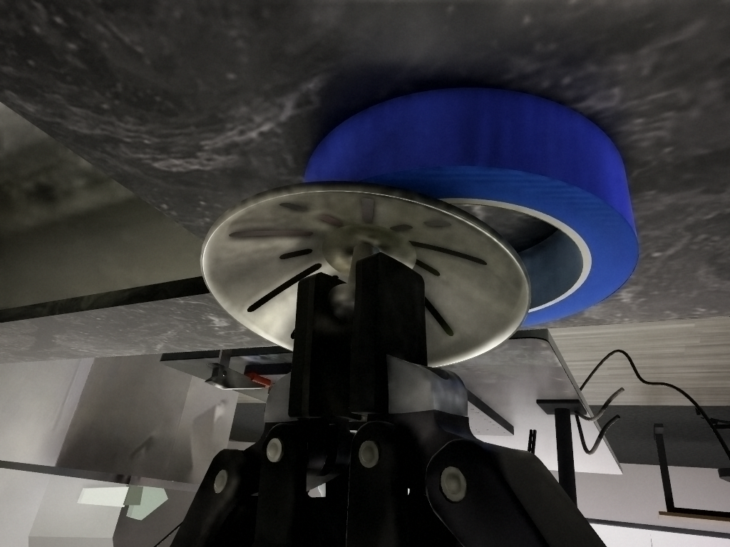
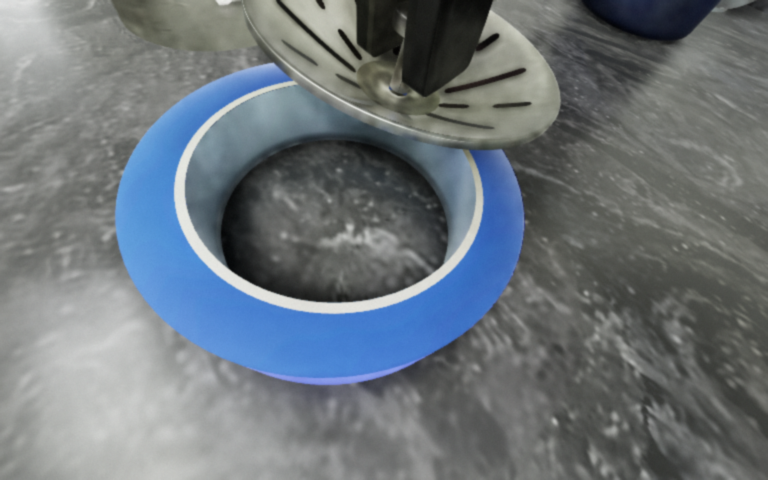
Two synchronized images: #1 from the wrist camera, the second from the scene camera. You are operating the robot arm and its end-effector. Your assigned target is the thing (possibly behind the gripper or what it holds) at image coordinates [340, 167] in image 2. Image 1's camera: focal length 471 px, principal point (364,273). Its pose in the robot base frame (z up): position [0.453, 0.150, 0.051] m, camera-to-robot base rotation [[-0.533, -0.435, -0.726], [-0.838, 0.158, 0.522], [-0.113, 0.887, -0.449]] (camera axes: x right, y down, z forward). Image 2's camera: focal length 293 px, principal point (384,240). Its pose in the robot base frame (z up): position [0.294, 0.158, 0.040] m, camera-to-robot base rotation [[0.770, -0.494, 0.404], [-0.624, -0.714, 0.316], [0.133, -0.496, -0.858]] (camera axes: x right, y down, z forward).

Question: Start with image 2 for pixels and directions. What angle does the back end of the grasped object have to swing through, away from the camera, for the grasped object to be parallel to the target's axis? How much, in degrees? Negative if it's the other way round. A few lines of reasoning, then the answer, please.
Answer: If it were straight, the grasped object would be seen about 58° from end-on
It's seen about 61° from end-on
Its back end leans 61 - 58 = 3° away from the camera, so its leading end points towards the camera
So: -3
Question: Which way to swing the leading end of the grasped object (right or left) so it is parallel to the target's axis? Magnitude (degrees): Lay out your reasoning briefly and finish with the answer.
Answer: Leading end at (398,91)
10 mm back along its center line: (408,59)
If it were straight, that would be at (404,59)
The difference has a component of 4.4 px right
At about 3.5 px/mm, that's 4.4 / 3.5 = 1.3 mm
Its back end leans asin(1.3 / 10) = 7° that way, so its leading end points left
So: 7° right
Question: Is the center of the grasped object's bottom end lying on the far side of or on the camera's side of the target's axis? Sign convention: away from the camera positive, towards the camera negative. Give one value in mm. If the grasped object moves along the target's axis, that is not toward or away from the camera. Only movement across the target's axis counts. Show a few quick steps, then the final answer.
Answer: Image 2: leading end at (398,91), target at (340,167)
Image 1: leading end at (370,250), target at (453,272)
Let g be the gap along the axis, d the offset away from image 2's camera, and s the offset to the right in image 2
s ≈ 14.0 mm
In image 2 it looks 23.8 mm out along the axis: 0.69 g + 0.72 d - 0.09 s = 23.8
In image 1 it looks -5.7 mm out along the axis: 0.89 g - 0.15 d - 0.44 s = -5.7
Solving: g = 5.5 mm, d = 29.5 mm
So: 29.5
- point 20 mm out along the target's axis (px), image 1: (451,331)
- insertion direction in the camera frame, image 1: [0.11, -0.89, 0.45]
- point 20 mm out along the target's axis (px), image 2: (341,101)
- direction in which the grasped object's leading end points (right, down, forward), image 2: [-0.26, 0.51, 0.82]
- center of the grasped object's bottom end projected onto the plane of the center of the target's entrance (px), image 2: (395,107)
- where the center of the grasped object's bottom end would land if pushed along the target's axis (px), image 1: (372,234)
